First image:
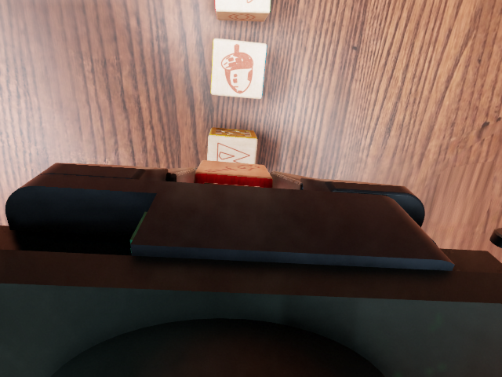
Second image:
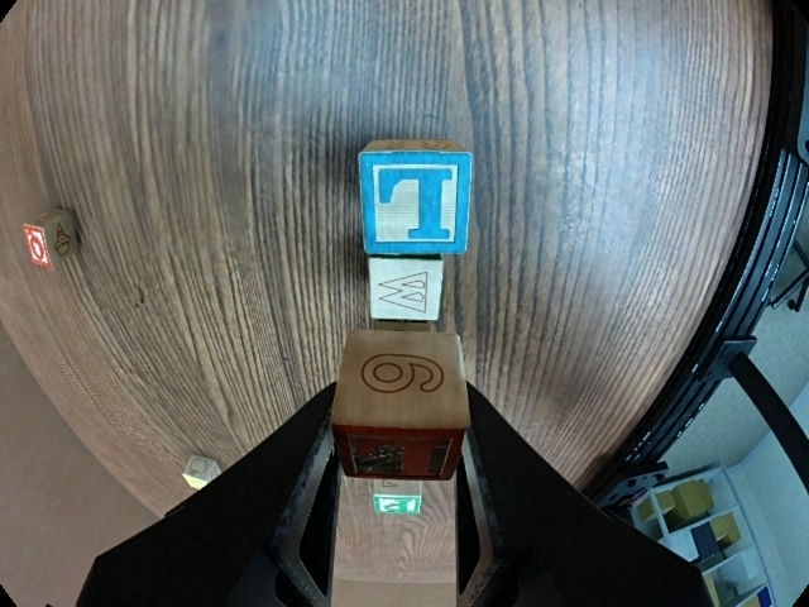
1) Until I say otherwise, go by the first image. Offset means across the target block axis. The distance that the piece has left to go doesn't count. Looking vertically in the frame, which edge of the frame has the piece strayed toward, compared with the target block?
The bottom edge

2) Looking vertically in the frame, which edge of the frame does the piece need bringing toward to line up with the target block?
The top edge

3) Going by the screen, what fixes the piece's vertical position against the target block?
Bring it higher

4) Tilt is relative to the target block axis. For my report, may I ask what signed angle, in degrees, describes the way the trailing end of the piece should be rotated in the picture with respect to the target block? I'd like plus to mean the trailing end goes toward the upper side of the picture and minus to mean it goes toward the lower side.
-5°

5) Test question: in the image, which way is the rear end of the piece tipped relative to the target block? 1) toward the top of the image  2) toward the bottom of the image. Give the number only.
1
